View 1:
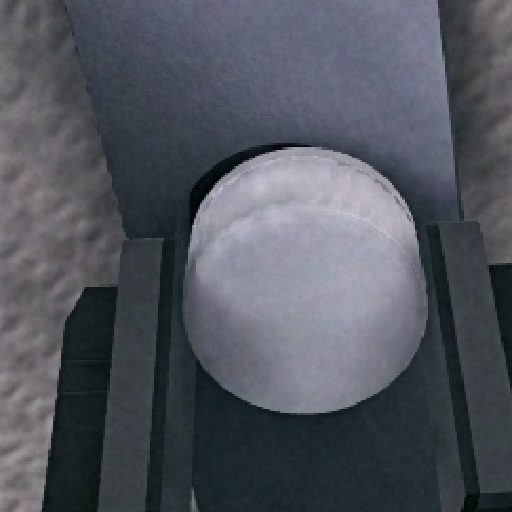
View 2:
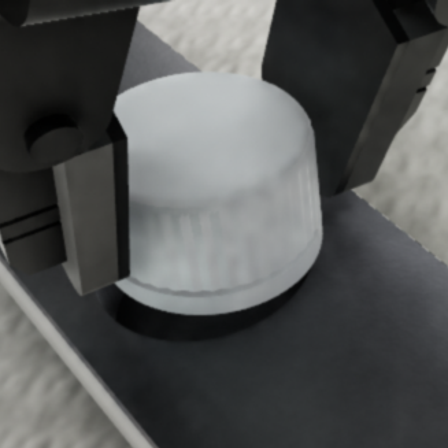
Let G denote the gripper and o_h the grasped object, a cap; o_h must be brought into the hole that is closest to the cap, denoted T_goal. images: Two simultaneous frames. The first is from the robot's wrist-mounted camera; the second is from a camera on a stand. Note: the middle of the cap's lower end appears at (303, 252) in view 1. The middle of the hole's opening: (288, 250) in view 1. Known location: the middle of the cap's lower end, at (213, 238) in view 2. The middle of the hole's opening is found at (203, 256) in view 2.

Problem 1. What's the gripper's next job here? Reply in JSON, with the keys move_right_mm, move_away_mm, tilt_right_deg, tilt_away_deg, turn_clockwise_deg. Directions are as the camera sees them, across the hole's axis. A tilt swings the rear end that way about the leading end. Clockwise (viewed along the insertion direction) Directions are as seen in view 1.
{"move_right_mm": -2.1, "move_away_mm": 1.1, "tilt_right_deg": -5, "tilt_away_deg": 1, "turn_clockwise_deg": 0}
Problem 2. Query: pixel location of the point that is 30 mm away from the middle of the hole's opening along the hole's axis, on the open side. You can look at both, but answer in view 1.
(265, 369)
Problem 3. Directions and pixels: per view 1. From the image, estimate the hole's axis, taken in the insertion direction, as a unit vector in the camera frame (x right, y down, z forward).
[0.08, -0.46, 0.89]
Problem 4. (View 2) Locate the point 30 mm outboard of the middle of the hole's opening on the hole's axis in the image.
(148, 76)
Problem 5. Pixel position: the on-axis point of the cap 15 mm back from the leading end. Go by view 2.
(197, 151)
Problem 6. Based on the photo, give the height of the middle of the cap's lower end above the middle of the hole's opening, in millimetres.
1.7 mm
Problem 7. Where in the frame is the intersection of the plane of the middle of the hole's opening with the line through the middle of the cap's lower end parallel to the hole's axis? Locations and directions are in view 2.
(215, 247)
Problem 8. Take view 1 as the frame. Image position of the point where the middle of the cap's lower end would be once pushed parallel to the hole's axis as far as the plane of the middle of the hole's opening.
(304, 246)
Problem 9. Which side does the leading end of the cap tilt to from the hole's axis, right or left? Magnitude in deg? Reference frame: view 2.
left, 5°
